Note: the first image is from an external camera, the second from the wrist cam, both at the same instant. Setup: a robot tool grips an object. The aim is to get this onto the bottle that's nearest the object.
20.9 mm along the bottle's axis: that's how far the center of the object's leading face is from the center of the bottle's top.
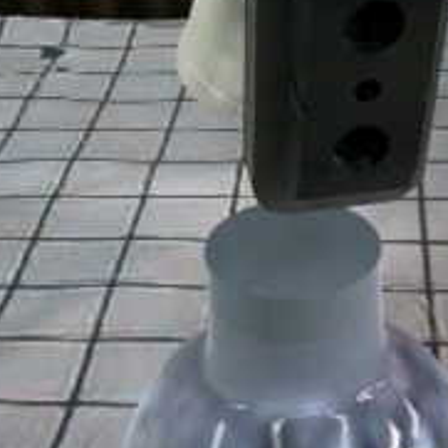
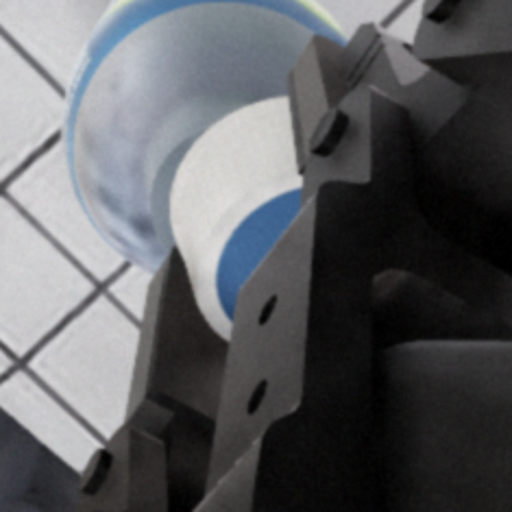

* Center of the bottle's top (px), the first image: (292, 245)
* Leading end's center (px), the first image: (285, 83)
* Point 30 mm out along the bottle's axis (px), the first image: (284, 50)
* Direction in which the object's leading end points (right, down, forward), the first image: [-0.27, 0.78, 0.56]
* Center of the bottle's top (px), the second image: (229, 204)
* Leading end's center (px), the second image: (281, 196)
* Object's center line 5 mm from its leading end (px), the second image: (290, 216)
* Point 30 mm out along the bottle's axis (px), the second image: (238, 267)
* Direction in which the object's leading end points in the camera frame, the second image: [-0.20, -0.45, 0.87]
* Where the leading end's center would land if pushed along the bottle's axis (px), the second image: (270, 160)
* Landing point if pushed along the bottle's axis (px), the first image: (290, 210)

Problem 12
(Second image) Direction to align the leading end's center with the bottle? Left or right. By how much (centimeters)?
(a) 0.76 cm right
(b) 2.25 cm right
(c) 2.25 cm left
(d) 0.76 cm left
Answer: d

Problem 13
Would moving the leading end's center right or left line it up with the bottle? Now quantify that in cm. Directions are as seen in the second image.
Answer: Left, 0.76 cm

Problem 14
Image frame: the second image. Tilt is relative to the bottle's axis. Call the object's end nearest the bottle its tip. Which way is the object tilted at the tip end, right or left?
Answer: Left

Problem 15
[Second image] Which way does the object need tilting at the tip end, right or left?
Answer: Right

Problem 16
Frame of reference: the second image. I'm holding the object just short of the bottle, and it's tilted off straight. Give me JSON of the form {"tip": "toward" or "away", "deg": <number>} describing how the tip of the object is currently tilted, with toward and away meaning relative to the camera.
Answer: {"tip": "toward", "deg": 18}

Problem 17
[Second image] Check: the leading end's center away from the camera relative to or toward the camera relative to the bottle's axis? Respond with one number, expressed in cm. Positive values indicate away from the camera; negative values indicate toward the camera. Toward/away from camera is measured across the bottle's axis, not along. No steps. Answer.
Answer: -0.56

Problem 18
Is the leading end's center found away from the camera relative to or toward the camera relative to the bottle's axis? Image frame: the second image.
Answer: Toward
